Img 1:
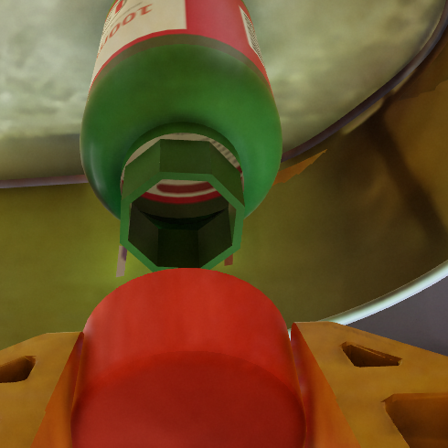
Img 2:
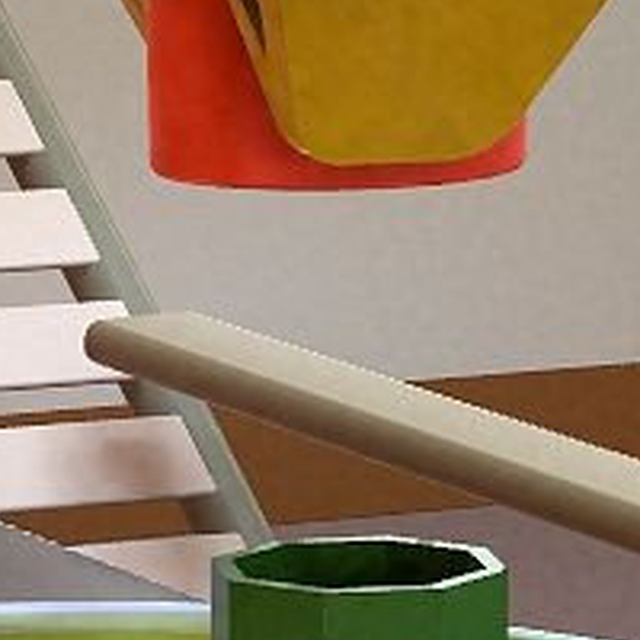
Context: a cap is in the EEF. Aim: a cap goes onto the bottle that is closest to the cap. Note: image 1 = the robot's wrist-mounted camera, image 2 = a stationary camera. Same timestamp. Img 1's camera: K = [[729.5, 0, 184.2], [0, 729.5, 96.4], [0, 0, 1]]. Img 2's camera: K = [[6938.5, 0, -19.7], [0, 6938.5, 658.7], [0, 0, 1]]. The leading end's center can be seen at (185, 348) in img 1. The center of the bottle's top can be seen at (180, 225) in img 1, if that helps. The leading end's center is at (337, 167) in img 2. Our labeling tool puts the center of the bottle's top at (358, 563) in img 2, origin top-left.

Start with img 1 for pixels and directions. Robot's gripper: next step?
Move the cap 1.5 mm away from the camera. Then guide it straight on.
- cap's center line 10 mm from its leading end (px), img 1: (187, 411)
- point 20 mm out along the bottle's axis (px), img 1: (182, 309)
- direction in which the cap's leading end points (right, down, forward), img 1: [-0.02, -0.43, 0.90]
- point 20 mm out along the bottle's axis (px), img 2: (358, 292)
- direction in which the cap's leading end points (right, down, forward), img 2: [0.02, 0.98, 0.19]
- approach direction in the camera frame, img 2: [0.01, 0.98, 0.20]
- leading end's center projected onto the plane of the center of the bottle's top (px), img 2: (338, 563)
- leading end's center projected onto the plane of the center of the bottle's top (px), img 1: (182, 218)
